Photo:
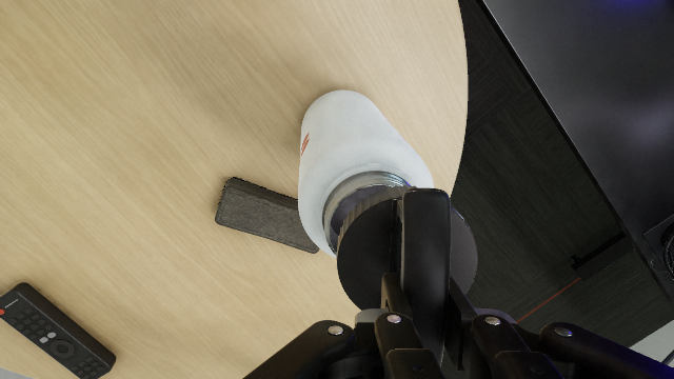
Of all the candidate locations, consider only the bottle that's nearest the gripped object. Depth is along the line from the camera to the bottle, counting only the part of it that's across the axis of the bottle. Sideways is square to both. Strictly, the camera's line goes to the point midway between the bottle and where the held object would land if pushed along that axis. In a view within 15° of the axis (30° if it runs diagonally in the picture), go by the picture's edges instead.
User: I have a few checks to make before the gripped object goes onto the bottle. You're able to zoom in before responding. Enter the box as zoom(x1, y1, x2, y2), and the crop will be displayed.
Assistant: zoom(280, 79, 580, 379)
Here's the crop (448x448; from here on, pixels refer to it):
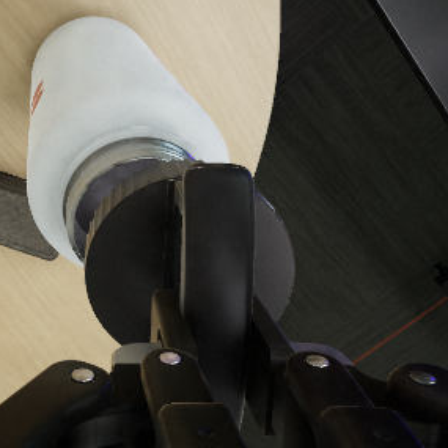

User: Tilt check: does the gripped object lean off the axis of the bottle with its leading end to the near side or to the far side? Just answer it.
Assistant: Far side

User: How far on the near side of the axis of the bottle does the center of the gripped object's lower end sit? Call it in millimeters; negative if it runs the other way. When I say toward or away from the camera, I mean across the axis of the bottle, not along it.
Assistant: -5

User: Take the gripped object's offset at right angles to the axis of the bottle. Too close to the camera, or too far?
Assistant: Too far.

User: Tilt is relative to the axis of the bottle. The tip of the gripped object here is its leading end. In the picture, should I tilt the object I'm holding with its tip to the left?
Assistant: Yes

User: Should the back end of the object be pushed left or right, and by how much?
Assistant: Right, 2°
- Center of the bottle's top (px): [143, 225]
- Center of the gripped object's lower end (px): [180, 249]
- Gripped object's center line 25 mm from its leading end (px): [191, 282]
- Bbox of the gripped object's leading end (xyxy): [86, 158, 275, 332]
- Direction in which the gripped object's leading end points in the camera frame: [0.02, -0.27, 0.96]
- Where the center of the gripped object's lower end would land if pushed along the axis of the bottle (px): [170, 226]
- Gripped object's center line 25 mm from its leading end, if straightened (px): [198, 290]
